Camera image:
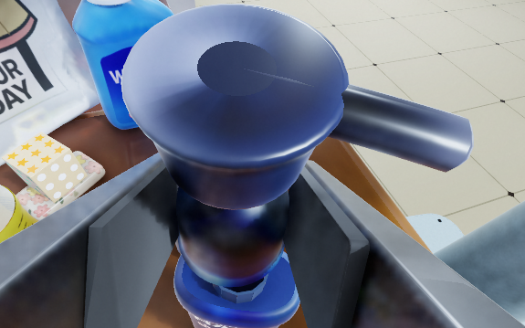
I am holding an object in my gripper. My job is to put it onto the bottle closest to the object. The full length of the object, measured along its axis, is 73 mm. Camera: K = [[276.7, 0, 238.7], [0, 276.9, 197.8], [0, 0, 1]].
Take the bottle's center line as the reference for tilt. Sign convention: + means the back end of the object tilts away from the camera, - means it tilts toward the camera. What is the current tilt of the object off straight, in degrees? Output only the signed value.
-7

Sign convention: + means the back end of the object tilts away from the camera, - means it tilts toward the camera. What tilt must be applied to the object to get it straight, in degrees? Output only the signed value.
+7

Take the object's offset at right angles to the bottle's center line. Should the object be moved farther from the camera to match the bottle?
Yes

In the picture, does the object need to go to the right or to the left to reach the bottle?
It needs to go to the right.

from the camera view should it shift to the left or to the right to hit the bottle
to the right

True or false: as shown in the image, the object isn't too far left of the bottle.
False
